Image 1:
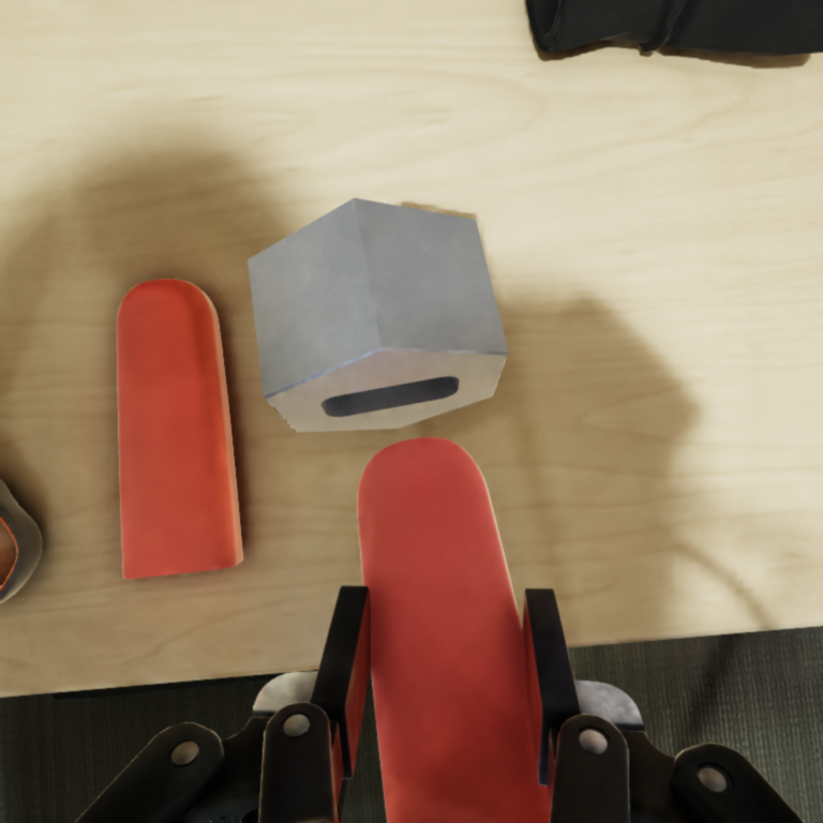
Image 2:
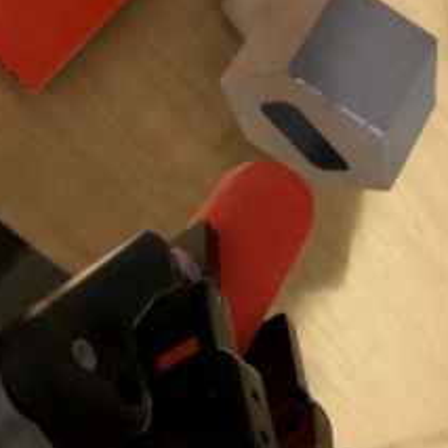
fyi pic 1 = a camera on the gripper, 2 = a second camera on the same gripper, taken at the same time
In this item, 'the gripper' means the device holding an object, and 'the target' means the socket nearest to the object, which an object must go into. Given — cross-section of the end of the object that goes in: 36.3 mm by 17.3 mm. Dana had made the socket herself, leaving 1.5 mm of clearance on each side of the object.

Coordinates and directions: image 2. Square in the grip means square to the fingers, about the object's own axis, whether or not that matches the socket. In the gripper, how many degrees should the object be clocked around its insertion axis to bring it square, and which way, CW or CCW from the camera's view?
7° CW
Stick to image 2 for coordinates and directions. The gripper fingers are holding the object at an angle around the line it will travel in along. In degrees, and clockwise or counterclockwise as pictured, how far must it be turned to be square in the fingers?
7 degrees, clockwise
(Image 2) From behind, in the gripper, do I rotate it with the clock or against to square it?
with
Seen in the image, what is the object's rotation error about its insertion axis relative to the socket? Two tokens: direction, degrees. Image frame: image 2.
anticlockwise 10
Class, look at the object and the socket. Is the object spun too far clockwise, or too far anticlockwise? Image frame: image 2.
anticlockwise
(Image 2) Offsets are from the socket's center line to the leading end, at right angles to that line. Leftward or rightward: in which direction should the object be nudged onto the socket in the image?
Leftward
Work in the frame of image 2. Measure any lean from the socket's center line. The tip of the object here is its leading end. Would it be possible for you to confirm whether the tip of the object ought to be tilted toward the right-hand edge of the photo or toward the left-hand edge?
It ought to be tilted toward the left-hand edge.
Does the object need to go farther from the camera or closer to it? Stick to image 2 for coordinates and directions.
Closer to the camera, by 5.0 mm.
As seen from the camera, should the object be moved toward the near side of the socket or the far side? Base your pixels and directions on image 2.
near
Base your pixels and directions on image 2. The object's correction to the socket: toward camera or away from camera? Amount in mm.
Toward camera, 5.0 mm.
